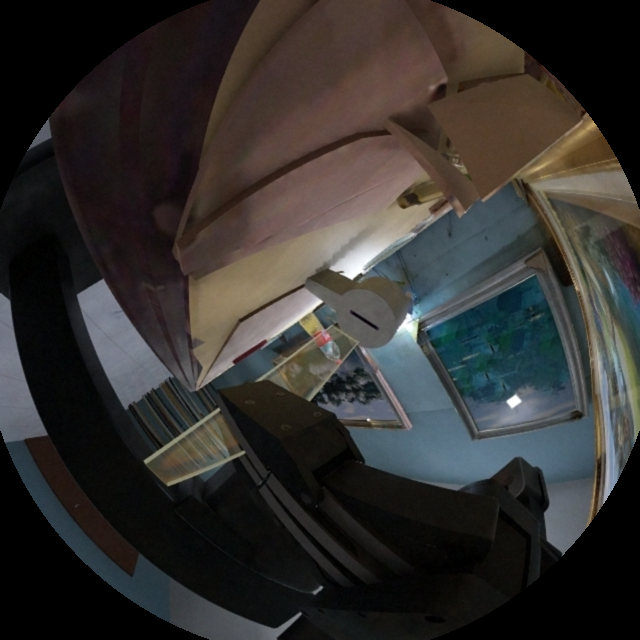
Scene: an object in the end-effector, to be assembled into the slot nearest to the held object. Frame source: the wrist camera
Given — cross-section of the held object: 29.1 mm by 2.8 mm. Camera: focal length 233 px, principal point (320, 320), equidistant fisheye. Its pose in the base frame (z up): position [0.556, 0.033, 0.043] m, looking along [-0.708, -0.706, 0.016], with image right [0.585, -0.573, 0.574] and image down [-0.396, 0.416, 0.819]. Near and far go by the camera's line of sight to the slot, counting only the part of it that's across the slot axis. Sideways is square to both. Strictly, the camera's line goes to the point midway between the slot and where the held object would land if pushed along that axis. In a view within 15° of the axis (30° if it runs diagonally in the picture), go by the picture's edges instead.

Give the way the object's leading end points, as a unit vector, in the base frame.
[-0.34, -0.94, 0.05]
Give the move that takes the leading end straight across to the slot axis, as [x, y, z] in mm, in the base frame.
[0.9, 0.0, 2.6]
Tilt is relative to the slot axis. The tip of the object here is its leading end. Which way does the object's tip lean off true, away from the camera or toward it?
Away
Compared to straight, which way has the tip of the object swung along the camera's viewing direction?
Away from the camera
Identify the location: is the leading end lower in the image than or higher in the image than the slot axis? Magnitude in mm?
3 mm higher
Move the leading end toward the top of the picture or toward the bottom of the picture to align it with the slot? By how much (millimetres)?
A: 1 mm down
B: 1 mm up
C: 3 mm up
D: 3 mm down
D
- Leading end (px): (345, 333)
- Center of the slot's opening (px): (364, 320)
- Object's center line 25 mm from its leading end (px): (337, 341)
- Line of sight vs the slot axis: 37 degrees
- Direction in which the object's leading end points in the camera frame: [0.37, -0.21, 0.91]
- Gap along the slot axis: 34 mm
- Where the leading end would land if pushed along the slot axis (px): (362, 318)
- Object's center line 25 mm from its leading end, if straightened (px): (331, 347)
